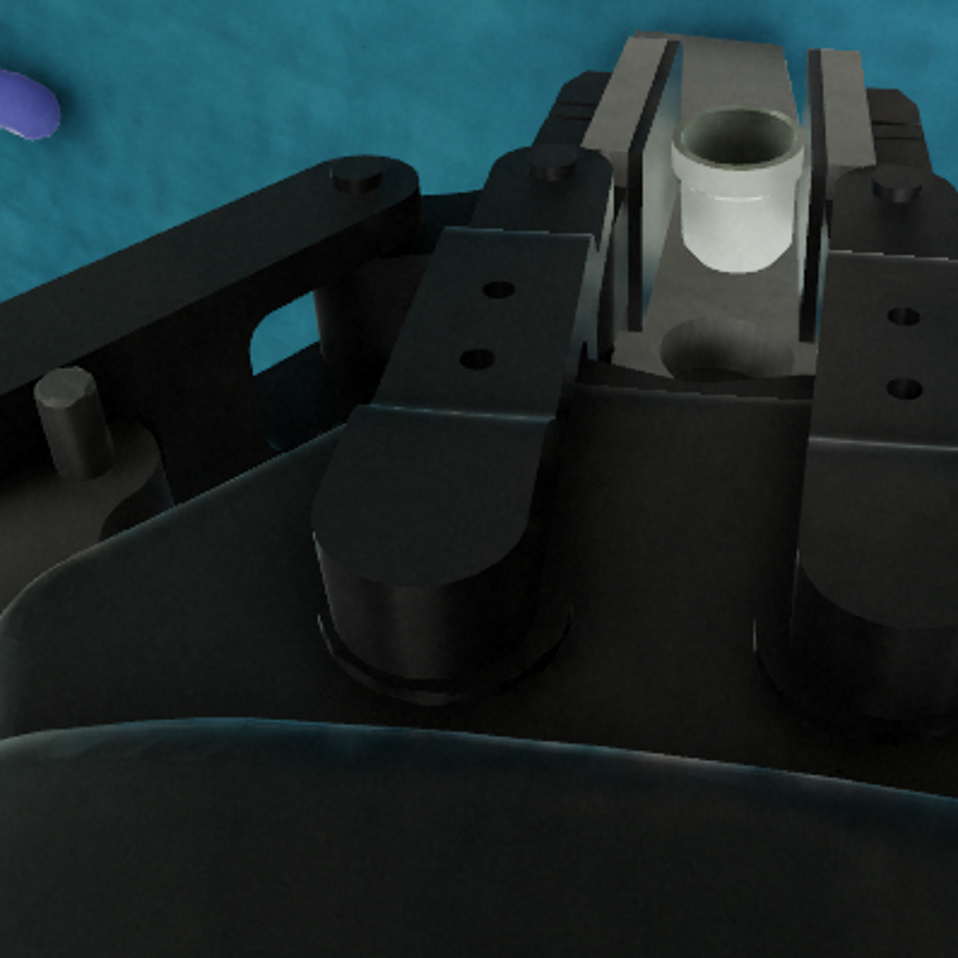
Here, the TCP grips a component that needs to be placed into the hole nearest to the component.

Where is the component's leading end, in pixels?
[737, 246]
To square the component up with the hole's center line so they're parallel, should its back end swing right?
yes
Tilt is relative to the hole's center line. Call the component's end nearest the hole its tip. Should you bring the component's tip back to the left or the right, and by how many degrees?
The left, 6.2°
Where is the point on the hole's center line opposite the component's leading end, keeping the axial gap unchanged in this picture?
[750, 207]
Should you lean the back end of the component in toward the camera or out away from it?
away
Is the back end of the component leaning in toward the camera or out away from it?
toward
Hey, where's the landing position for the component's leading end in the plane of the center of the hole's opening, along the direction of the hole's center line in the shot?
[713, 399]
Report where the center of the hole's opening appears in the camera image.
[727, 355]
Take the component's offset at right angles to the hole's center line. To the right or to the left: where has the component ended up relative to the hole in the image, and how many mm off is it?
To the left, 1.0 mm
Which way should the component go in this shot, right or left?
It should go right.
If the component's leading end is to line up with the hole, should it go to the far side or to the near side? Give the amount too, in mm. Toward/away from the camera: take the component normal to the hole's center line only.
far side, 11.4 mm
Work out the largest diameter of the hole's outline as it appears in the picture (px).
137 px
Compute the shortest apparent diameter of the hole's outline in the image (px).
79 px
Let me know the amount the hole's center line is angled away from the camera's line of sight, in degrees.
54.7°
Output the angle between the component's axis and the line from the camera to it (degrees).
55.7°
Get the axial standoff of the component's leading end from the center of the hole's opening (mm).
25.8 mm
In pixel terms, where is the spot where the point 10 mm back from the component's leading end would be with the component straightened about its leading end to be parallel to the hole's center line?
[747, 180]
